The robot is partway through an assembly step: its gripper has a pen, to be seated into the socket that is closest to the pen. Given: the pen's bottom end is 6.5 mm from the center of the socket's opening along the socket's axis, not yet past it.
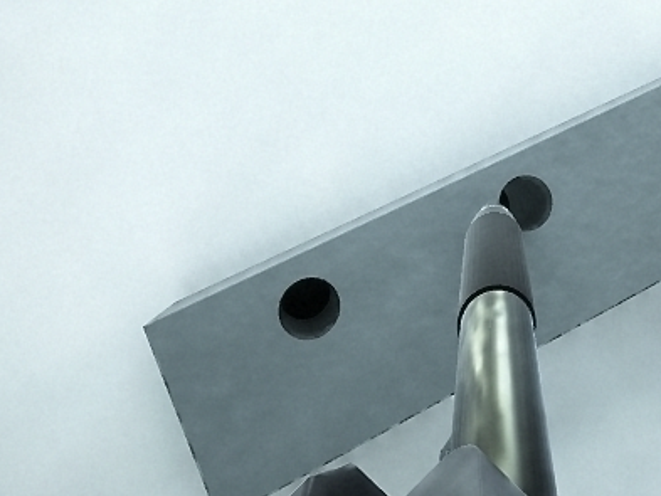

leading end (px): (493, 204)
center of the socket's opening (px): (525, 203)
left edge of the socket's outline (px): (498, 203)
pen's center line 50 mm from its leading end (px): (495, 281)
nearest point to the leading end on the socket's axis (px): (533, 202)
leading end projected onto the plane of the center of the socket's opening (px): (486, 205)

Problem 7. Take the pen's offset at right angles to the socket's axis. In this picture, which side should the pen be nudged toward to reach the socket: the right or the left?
It should be nudged toward the right.

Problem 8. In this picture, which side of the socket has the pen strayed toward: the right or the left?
It has strayed toward the left.

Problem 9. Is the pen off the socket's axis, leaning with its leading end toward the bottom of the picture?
no
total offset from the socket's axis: 7.3 mm
